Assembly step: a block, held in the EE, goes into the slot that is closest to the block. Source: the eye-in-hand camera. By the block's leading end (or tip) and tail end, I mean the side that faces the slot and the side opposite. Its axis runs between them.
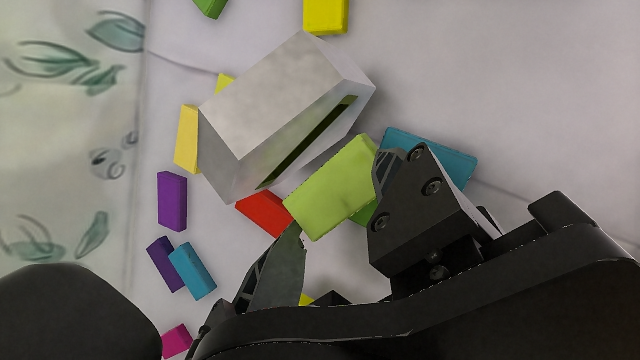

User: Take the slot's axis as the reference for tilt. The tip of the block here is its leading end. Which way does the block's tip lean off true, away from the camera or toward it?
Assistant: Toward
